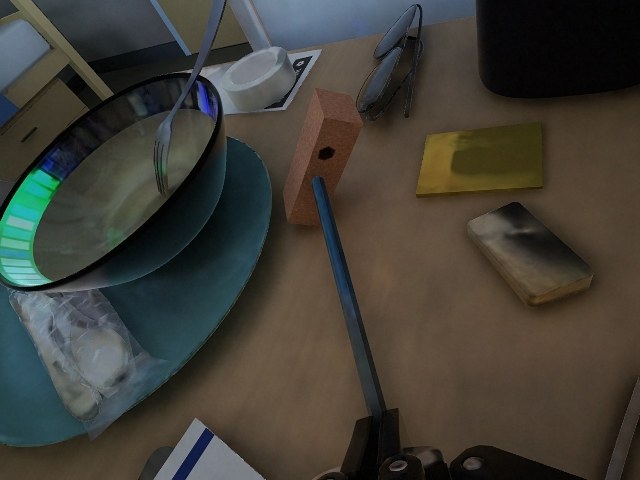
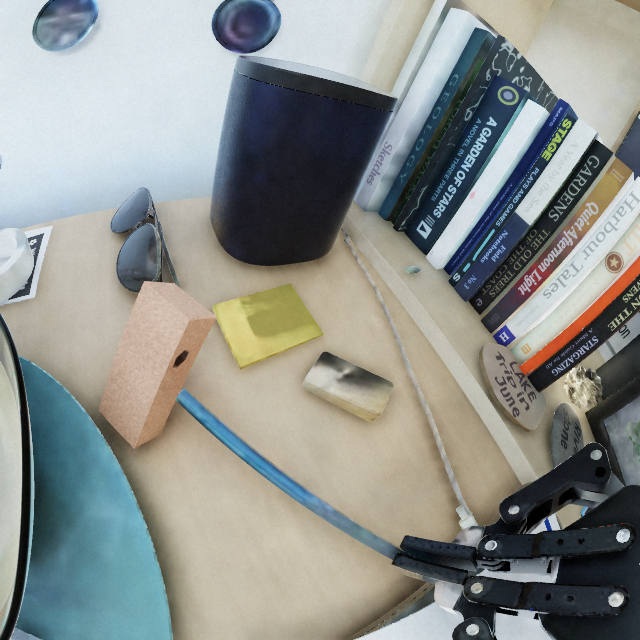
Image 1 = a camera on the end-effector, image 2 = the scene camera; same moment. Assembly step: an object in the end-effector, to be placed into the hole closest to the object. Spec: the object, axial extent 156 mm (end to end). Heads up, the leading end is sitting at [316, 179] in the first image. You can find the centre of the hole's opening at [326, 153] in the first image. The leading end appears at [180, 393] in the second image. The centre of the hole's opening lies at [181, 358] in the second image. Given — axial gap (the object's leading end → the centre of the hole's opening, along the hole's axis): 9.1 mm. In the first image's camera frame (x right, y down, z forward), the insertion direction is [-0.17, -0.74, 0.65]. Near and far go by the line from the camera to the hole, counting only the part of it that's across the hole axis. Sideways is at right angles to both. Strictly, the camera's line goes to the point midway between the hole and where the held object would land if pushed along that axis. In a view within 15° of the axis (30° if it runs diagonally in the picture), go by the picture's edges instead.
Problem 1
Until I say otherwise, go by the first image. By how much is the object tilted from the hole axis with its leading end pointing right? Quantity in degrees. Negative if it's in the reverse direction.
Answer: -0.1
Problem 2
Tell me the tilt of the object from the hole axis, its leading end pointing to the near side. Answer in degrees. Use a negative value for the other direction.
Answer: 7.2
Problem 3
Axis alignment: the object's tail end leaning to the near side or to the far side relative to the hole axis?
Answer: Far side
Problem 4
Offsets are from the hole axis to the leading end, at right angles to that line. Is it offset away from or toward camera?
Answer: Away
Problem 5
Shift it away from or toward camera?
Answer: Toward
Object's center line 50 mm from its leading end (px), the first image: [335, 253]
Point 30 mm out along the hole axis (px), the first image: [336, 188]
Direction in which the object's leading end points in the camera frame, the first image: [-0.19, -0.82, 0.55]
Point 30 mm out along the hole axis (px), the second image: [230, 399]
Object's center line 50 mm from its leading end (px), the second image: [265, 467]
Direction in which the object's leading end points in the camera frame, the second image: [-0.77, -0.63, 0.06]
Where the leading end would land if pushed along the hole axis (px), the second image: [166, 381]
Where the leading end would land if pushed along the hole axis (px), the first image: [314, 169]
